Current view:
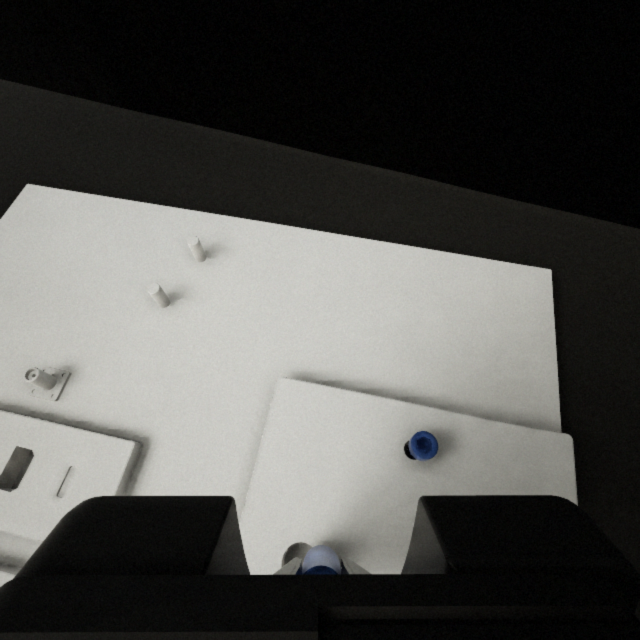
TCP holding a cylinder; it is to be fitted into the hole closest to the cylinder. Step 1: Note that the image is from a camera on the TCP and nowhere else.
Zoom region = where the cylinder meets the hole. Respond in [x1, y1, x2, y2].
[270, 490, 410, 630]
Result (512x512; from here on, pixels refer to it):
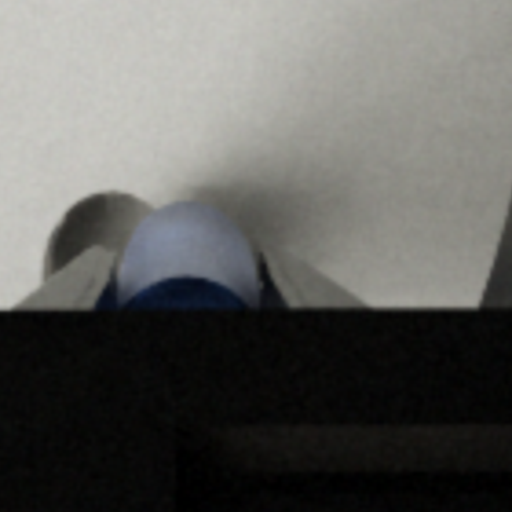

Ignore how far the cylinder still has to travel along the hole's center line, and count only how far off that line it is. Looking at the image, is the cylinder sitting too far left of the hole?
No

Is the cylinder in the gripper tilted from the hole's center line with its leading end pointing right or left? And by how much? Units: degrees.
0.4° left

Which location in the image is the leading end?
[189, 276]

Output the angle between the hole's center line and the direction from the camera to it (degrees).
6.4

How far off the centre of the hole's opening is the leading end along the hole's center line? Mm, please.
Hard to tell when looking along the axis: roughly 0 to 8 mm. A look from the side would settle it.

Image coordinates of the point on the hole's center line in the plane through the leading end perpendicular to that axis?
[110, 275]

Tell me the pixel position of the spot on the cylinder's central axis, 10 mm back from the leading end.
[189, 293]

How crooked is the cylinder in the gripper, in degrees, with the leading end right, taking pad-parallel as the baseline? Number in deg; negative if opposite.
+0.5

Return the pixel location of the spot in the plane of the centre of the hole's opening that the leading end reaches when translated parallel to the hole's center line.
[189, 273]

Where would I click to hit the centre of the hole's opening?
[111, 272]

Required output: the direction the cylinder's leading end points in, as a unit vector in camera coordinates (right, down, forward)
[0.01, 0.40, 0.92]
